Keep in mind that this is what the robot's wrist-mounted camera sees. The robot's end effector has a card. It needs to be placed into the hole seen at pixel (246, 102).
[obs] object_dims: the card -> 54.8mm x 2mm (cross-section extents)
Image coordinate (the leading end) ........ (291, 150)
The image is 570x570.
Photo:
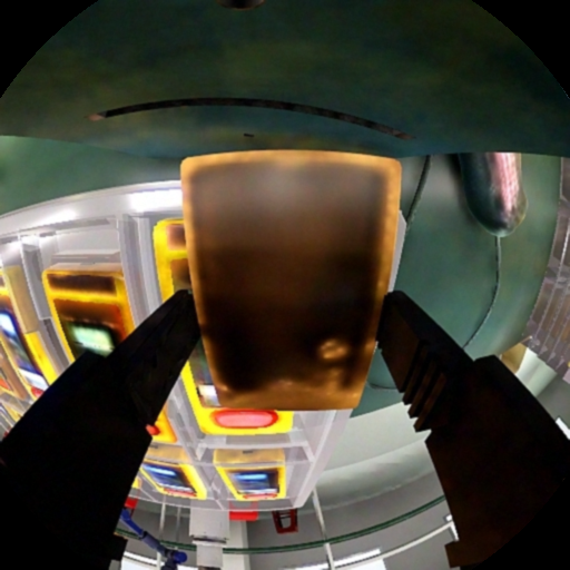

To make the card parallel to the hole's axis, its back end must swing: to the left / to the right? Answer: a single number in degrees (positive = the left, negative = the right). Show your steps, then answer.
Leading end at (291, 150)
50 mm back along its center line: (289, 333)
If it were straight, that would be at (271, 334)
The difference has a component of 17.8 px to the right
At about 3.37 px/mm, that's 17.8 / 3.37 = 5.3 mm
Its back end leans asin(5.3 / 50) = 6° that way, so its leading end points to the left
=> 6
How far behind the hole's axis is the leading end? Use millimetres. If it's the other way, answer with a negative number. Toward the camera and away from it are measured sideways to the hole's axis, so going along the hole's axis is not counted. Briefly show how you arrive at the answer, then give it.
Leading end at (291, 150), hole at (246, 102)
Gap along the axis ≈ 4.9 mm
Pushed straight in, it lands at (293, 131)
Its miss has a component of 24.4 px away from the viewer
Scale that way ≈ 1.42 px/mm
Offset = 24.4 / 1.42 = 17.2 mm
=> 17.2
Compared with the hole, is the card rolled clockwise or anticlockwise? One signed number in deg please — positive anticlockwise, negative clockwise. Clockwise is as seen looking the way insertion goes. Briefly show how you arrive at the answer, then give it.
Across its leading end, its midline runs from (182, 158) to (399, 160)
Matched to the hole, that would run from (176, 157) to (391, 161)
So it's rolled about 9° anticlockwise
=> 9
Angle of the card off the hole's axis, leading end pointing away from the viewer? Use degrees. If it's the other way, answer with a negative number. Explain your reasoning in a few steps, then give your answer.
Leading end at (291, 150)
50 mm back along its center line: (289, 333)
If it were straight, that would be at (271, 334)
The difference has a component of 0.6 px away from the viewer
At about 1.93 px/mm, that's 0.6 / 1.93 = 0.3 mm
Its back end leans asin(0.3 / 50) = 0° that way
=> 0
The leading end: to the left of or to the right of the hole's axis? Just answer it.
Right
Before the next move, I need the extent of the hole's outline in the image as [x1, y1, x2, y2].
[95, 114, 403, 135]
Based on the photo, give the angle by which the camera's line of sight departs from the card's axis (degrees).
80
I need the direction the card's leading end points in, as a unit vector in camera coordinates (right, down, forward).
[0.00, -0.92, -0.39]
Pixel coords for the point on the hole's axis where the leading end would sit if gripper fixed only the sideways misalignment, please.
(242, 128)
